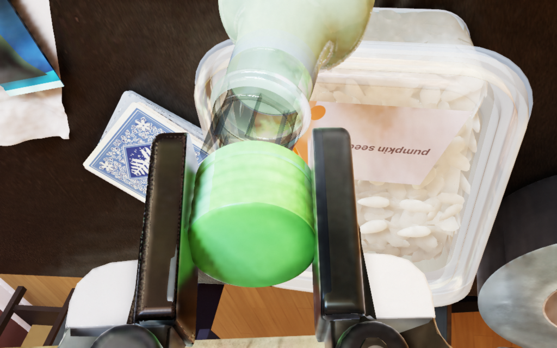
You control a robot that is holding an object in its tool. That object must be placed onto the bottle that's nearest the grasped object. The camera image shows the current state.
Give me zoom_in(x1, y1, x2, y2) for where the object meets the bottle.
zoom_in(160, 100, 370, 310)
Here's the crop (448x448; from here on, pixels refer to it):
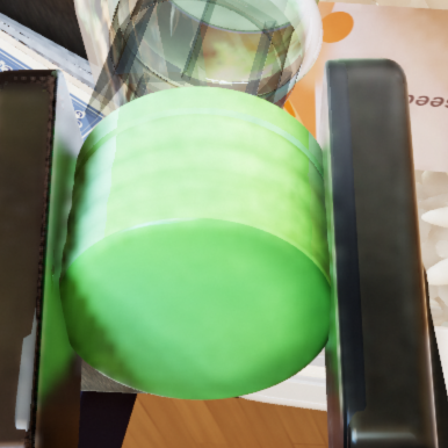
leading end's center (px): [202, 183]
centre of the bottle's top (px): [177, 136]
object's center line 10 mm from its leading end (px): [199, 256]
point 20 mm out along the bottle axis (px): [128, 287]
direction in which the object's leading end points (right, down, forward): [0.00, -0.67, 0.74]
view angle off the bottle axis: 50°
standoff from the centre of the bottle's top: 8.1 mm
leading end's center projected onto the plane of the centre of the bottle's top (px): [220, 125]

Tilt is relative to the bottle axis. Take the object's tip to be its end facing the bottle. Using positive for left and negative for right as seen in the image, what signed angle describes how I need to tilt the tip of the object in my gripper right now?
-9°

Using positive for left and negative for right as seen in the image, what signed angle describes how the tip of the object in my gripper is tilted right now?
9°

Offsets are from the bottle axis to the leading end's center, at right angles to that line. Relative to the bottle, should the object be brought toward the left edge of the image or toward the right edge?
It should be brought toward the left edge.

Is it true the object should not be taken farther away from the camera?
No

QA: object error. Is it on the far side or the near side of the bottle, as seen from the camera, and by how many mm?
Near side, 3.9 mm

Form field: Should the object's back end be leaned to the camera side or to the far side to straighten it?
The back end should be leaned 10° to the far side.

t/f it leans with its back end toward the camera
true
